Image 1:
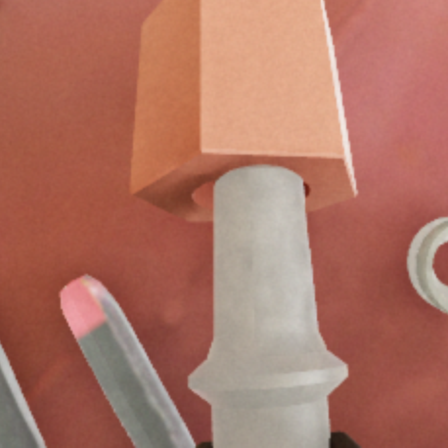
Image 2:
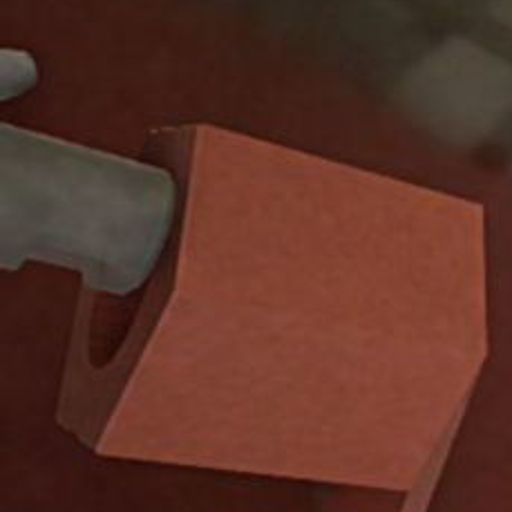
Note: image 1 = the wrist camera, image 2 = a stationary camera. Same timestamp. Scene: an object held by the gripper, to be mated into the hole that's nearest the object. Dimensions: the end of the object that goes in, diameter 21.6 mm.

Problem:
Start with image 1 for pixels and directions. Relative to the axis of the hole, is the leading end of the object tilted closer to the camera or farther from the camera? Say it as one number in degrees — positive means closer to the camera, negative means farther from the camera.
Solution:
-2
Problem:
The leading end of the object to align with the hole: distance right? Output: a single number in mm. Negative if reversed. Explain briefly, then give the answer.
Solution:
Leading end at [258, 181], hole at [251, 195]
Gap along the axis ≈ 0.7 mm
Pushed straight in, it lands at [258, 177]
Its miss has a component of 7.5 px right
Scale that way ≈ 5.06 px/mm
Offset = 7.5 / 5.06 = 1.5 mm
Final answer: -1.5
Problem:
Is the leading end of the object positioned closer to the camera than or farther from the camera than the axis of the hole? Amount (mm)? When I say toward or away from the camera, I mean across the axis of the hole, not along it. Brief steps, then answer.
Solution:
Image 1: leading end at [258, 181], hole at [251, 195]
Image 2: leading end at [150, 233], hole at [124, 276]
Let g be the gap along the axis, d the offset away from image 1's camera, and s the offset to the right in image 1
s ≈ 1.5 mm
In image 1 it looks -2.7 mm out along the axis: 0.95 g + 0.31 d = -2.7
In image 2 it looks -5.9 mm across the axis (down is positive): 0.66 d + 0.75 s = -5.9
Solving: g = 0.6 mm, d = -10.6 mm
Final answer: 10.6 mm closer
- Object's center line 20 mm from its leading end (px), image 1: [264, 293]
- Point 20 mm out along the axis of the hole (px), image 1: [257, 295]
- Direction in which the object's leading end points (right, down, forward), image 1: [-0.07, -0.91, 0.41]
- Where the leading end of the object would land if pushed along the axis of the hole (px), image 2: [156, 234]
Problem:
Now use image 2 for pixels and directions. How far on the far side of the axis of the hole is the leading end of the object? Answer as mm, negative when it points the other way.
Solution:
-8.8
